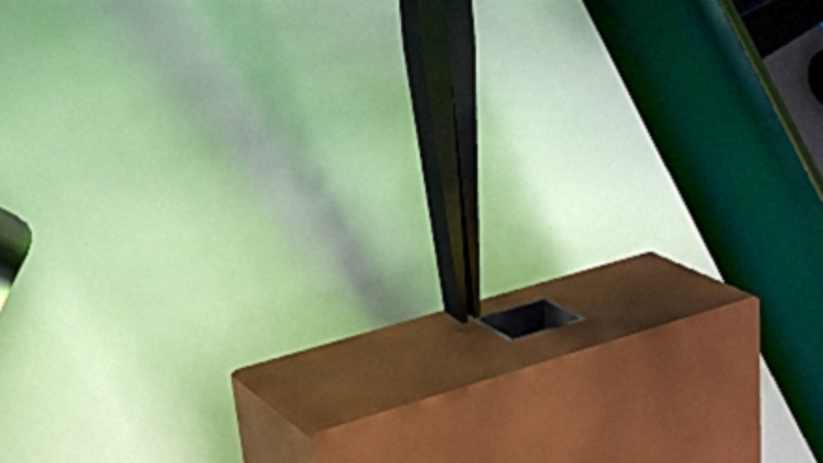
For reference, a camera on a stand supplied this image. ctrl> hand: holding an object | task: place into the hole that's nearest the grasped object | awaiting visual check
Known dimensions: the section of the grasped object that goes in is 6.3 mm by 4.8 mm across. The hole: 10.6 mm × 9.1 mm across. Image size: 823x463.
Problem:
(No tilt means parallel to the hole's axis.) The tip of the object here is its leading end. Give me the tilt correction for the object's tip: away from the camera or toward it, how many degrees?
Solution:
Toward the camera, 4°
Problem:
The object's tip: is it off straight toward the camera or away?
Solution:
Away, by 4°.
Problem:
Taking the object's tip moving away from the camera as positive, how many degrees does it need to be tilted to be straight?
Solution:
-4°
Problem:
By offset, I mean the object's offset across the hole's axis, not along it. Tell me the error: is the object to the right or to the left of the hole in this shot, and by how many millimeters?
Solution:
To the left, 9 millimeters
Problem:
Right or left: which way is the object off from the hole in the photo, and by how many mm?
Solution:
Left, 9 mm
